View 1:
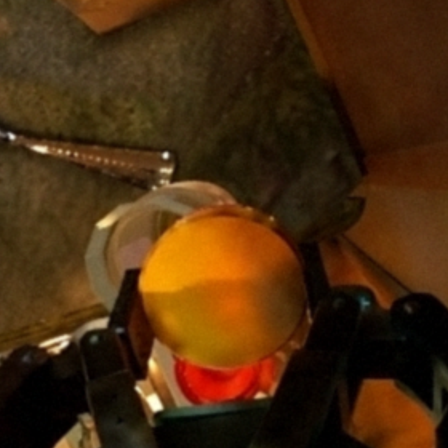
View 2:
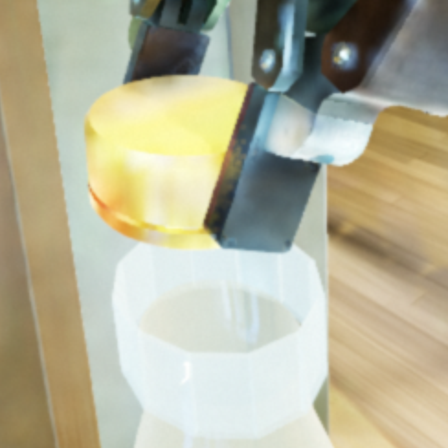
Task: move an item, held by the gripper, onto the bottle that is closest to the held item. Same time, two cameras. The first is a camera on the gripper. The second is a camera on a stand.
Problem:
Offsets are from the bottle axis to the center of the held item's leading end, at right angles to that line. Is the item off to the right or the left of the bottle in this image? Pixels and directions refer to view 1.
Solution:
The right
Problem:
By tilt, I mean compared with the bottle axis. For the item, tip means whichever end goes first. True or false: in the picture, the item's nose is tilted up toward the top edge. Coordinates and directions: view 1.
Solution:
True
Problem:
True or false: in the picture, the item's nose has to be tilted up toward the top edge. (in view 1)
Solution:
False
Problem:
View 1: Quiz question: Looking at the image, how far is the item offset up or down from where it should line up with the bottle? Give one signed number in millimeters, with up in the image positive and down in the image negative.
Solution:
-3.3 mm
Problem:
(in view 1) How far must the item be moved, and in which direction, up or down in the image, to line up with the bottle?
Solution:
3.3 mm up
